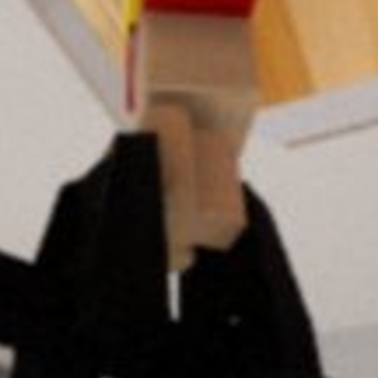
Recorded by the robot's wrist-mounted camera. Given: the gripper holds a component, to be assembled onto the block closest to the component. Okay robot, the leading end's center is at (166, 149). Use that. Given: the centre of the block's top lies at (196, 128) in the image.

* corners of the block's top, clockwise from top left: (146, 89), (264, 95), (240, 162), (135, 159)
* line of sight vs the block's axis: 52°
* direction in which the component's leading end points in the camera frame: [-0.07, -0.69, 0.72]
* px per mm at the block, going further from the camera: 2.4
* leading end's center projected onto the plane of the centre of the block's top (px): (165, 124)
